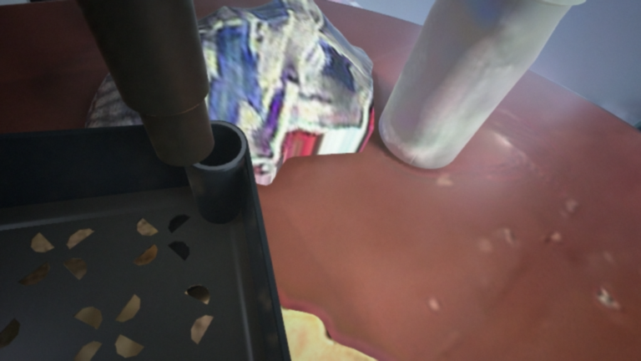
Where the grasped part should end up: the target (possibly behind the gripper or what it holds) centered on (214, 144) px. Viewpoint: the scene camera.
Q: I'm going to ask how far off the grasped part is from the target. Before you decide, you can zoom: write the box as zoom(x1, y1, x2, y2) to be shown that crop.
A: zoom(50, 0, 350, 300)
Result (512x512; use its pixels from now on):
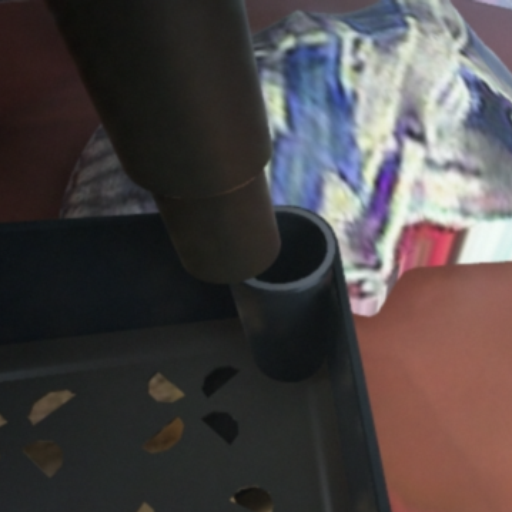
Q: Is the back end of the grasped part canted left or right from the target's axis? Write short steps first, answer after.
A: Bottom at [232, 250]
30 mm back along its center line: [165, 47]
If it were straight, that would be at [188, 61]
The difference has a component of 21.2 px left
At about 10.96 px/mm, that's 21.2 / 10.96 = 1.9 mm
Its back end leans asin(1.9 / 30) = 4° that way, so its bottom points right
Answer: Left
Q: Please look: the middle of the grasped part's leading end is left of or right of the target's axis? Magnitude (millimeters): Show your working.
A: Bottom at [232, 250], target at [280, 246]
Gap along the axis ≈ 5.7 mm
Pushed straight in, it lands at [237, 273]
Its miss has a component of 46.4 px left
Scale that way ≈ 6.79 px/mm
Offset = 46.4 / 6.79 = 6.8 mm
Answer: Left, 6.8 mm
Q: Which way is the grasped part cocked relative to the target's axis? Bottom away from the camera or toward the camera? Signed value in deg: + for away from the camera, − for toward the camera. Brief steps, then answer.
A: Bottom at [232, 250]
30 mm back along its center line: [165, 47]
If it were straight, that would be at [188, 61]
The difference has a component of 16.3 px away from the camera
At about 6.14 px/mm, that's 16.3 / 6.14 = 2.7 mm
Its back end leans asin(2.7 / 30) = 5° that way, so its bottom points toward the camera
Answer: -5
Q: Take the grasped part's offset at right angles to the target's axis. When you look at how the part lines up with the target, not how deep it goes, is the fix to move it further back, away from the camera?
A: Yes
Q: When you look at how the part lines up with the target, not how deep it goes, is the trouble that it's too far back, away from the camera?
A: No
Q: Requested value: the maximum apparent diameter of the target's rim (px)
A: 91 px
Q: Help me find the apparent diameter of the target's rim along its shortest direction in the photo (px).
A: 68 px
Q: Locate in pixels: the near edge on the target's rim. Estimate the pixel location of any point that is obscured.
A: [287, 281]
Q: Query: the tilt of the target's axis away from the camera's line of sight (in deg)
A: 39°
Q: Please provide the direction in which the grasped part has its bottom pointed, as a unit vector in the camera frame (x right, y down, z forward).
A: [-0.10, 0.60, 0.79]
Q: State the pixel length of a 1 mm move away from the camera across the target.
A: 4.9
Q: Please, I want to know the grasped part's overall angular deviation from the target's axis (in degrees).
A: 6°
